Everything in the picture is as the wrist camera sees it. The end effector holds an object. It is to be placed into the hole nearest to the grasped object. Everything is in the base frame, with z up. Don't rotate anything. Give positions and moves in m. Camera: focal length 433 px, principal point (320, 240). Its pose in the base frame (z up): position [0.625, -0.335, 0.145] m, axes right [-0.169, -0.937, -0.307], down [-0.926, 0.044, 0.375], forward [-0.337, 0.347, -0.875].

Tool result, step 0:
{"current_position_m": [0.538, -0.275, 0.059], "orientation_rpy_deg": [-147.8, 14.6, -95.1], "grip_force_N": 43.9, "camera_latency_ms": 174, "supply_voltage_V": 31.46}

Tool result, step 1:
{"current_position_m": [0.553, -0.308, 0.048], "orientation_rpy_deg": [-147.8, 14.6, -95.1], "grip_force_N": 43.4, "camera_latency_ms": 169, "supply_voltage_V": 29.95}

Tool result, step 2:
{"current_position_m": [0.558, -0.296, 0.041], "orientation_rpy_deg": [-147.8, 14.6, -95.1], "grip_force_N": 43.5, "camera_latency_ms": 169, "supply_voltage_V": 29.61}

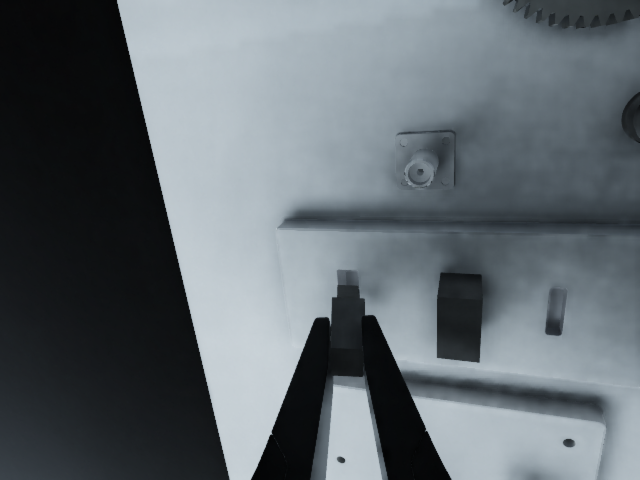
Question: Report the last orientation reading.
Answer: [-147.8, 14.6, -95.1]

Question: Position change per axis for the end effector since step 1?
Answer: [0.005, 0.012, -0.007]
